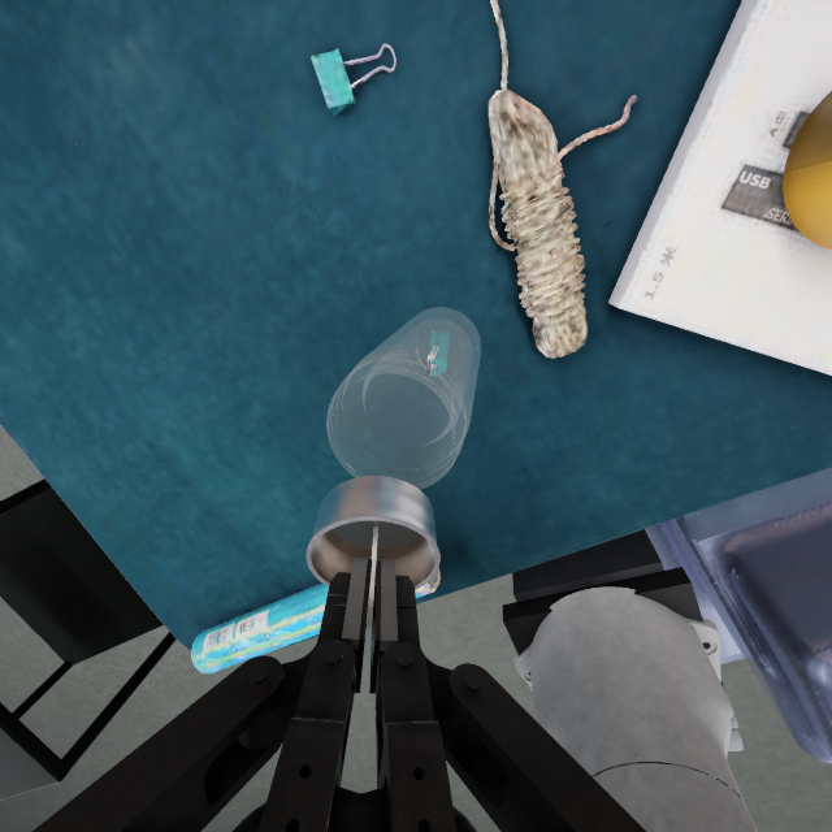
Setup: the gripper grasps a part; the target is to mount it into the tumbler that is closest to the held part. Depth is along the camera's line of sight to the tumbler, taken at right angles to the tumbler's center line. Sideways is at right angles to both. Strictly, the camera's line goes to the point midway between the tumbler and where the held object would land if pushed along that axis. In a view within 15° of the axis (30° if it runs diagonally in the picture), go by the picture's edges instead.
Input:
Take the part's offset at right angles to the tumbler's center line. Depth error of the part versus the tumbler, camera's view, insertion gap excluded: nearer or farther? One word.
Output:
farther

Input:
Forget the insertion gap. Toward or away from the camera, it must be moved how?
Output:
Toward the camera

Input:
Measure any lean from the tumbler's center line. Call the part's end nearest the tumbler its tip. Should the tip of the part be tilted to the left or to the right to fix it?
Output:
The tip should be tilted to the right.

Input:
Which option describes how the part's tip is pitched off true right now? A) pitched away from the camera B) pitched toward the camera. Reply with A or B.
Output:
B

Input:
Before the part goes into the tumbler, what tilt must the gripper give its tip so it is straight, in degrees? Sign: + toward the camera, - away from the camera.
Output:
-11°

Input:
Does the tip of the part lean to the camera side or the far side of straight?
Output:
It leans to the camera side, by 11°.
